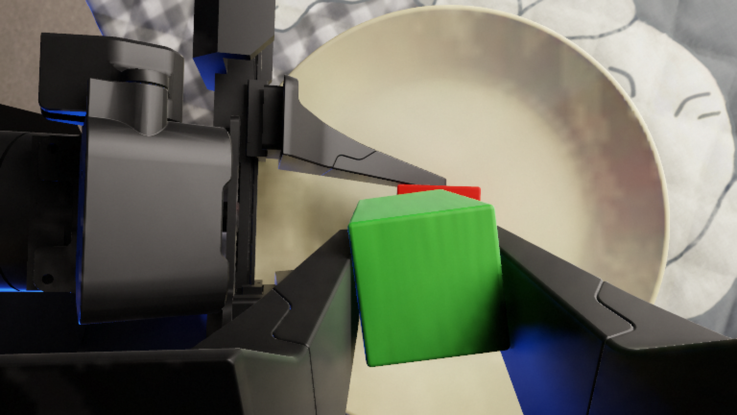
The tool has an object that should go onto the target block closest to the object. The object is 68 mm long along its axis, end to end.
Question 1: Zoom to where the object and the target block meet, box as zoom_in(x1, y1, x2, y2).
zoom_in(310, 130, 530, 350)
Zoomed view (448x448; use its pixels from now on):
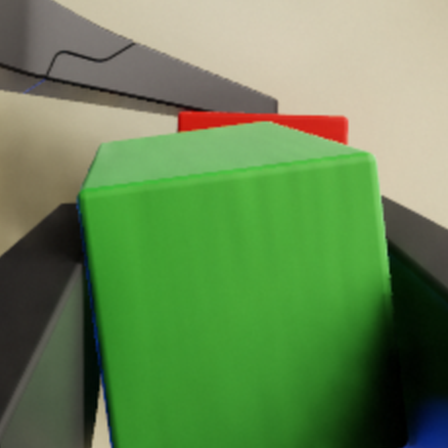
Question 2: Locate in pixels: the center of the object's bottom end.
[195, 218]
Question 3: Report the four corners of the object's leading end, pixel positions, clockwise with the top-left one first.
[97, 142], [270, 120], [291, 293], [121, 315]
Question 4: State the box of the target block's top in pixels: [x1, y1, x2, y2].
[171, 110, 349, 288]
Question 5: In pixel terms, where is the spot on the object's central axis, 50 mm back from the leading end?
[225, 282]
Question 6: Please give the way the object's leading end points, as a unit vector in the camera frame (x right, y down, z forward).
[0.01, -0.08, 1.00]
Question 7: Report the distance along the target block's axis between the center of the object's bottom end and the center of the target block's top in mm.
Unclear when looking along the axis: probably 20 to 40 mm. A look from the side would settle it.
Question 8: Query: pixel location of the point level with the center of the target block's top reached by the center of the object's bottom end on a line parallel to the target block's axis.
[201, 209]
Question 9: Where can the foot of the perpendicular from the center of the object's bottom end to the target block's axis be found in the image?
[263, 205]
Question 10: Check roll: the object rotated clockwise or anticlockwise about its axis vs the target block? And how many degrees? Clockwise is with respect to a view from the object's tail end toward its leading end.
Anticlockwise, 9.1 degrees
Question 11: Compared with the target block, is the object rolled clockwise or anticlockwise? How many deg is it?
Anticlockwise, 9.1 degrees
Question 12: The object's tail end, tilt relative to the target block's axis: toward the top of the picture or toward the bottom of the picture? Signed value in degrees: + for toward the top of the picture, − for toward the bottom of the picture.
-4.8
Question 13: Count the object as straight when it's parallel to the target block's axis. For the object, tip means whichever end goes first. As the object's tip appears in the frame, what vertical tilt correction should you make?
Tip tilted down
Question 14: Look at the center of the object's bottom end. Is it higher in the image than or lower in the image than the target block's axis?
Lower
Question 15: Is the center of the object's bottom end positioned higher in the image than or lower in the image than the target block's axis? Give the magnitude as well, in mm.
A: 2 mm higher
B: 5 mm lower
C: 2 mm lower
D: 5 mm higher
C
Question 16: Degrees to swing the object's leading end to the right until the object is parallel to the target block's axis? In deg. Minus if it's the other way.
6.1
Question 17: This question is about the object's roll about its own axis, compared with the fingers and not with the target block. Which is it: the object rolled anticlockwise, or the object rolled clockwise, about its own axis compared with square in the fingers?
Anticlockwise
